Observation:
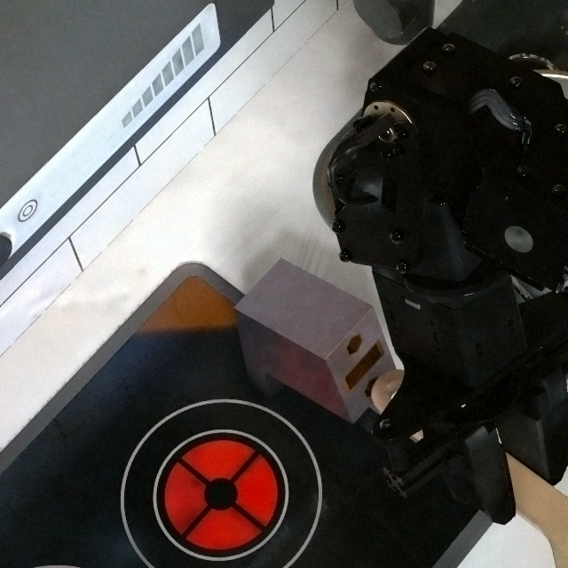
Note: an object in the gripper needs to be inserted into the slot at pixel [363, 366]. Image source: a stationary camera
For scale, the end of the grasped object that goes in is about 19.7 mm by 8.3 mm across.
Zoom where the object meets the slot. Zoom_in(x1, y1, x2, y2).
zoom_in(320, 340, 420, 440)
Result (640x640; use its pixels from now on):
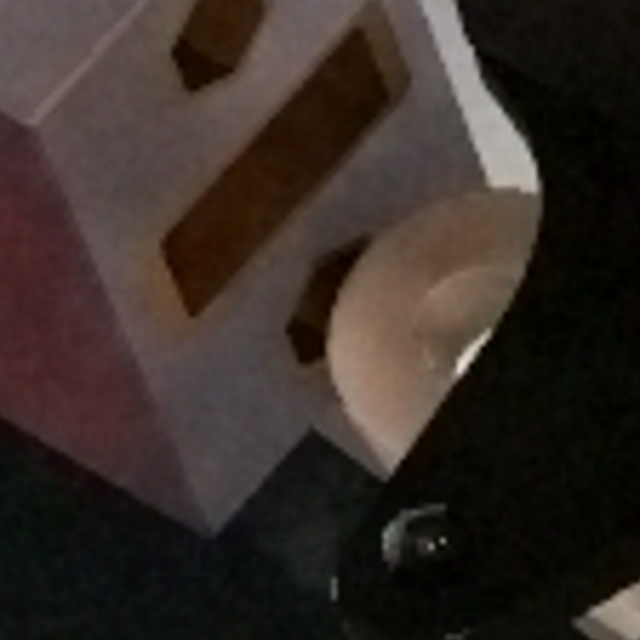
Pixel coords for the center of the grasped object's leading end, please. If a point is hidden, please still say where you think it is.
(387, 270)
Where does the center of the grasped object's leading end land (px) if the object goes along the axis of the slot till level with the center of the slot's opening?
(314, 229)
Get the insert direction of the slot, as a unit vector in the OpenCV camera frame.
[-0.71, -0.38, 0.59]
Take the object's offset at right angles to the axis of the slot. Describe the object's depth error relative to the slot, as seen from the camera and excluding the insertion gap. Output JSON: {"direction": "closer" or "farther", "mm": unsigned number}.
{"direction": "farther", "mm": 7.6}
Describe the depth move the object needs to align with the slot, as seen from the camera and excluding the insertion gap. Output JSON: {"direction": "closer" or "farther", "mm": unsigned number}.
{"direction": "closer", "mm": 7.6}
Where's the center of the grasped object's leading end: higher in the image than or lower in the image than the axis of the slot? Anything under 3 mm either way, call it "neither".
neither
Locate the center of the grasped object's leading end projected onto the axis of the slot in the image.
(349, 212)
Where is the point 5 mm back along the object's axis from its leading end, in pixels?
(440, 310)
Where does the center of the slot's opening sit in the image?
(276, 171)
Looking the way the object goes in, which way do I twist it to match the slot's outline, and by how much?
Clockwise, 8°
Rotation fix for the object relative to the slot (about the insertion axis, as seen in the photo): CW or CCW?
CW
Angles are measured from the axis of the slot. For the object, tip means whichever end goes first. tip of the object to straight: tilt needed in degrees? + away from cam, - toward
-2°
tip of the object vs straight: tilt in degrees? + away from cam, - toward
+2°
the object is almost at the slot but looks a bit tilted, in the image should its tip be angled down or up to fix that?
its tip should be angled down.
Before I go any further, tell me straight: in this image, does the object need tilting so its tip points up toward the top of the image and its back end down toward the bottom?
No
